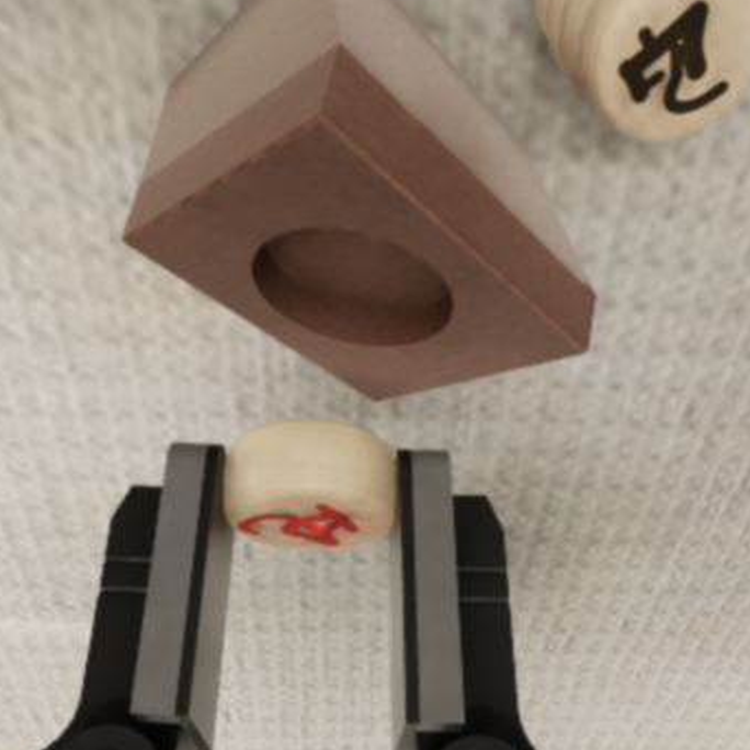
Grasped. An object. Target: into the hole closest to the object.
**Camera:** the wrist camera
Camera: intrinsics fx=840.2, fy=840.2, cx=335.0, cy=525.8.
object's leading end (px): [312, 453]
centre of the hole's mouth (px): [351, 293]
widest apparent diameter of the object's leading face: 165 px
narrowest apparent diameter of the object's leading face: 73 px
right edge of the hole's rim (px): [450, 318]
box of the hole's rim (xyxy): [252, 227, 453, 346]
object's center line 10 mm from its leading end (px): [309, 517]
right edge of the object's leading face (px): [393, 459]
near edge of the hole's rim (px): [366, 233]
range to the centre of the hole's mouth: 13.0 cm
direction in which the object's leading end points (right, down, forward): [0.03, -0.93, 0.36]

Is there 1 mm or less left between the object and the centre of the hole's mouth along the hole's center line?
no
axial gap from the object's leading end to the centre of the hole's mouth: 25 mm
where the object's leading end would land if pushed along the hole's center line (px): [348, 303]

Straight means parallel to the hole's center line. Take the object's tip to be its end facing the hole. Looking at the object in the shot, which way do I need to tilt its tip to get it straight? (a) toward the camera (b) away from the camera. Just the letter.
a

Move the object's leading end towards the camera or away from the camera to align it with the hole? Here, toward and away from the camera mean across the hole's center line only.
towards

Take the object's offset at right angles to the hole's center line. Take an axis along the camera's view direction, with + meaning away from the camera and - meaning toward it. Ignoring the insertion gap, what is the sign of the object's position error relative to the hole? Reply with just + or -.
+

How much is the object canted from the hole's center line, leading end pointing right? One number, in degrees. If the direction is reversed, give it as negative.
-10
